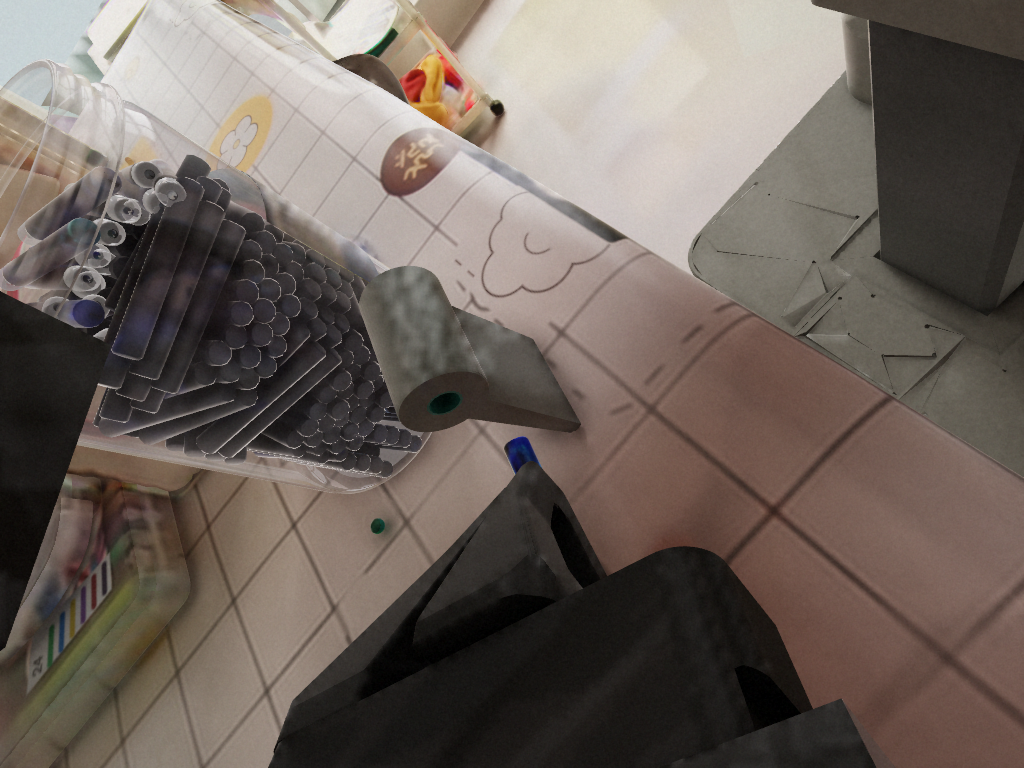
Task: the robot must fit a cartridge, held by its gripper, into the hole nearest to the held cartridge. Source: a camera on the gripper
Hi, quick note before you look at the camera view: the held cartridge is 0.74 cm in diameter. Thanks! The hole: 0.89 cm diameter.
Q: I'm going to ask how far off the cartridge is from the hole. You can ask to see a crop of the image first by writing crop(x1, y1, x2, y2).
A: crop(390, 320, 580, 510)
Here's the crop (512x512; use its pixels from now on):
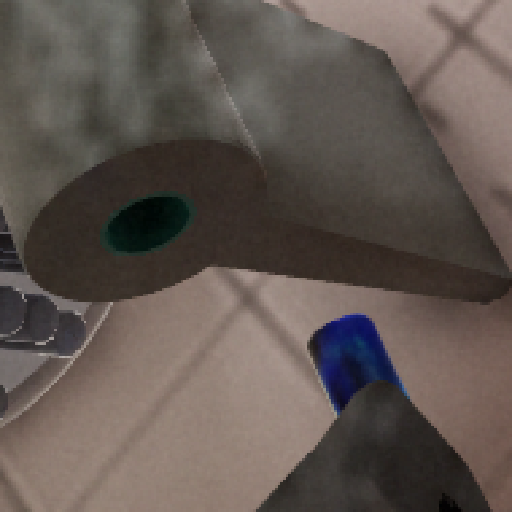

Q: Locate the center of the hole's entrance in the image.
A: x=148, y=224

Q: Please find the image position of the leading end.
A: x=336, y=329

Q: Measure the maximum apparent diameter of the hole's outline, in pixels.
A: 88 px

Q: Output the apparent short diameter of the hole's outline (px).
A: 48 px

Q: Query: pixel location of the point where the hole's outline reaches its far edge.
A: x=159, y=246

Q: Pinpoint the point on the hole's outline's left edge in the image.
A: x=107, y=242

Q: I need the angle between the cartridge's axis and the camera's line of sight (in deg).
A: 71 degrees

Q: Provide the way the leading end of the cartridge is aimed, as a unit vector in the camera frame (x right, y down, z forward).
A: [-0.40, -0.82, 0.41]

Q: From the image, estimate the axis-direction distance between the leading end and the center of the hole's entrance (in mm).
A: 15.1 mm

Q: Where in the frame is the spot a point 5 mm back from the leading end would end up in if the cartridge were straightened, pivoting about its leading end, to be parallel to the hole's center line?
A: x=355, y=368

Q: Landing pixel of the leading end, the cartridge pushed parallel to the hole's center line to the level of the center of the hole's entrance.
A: x=282, y=216

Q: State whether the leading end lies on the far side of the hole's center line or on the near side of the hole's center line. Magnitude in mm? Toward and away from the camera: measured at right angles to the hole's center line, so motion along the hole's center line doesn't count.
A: far side, 9.2 mm

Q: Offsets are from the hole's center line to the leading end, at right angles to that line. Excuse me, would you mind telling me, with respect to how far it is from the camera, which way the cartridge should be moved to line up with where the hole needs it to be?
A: Nearer the camera

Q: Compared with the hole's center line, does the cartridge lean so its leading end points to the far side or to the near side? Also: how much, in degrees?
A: near side, 9 degrees

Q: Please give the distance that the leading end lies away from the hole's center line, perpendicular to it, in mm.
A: 16.1 mm
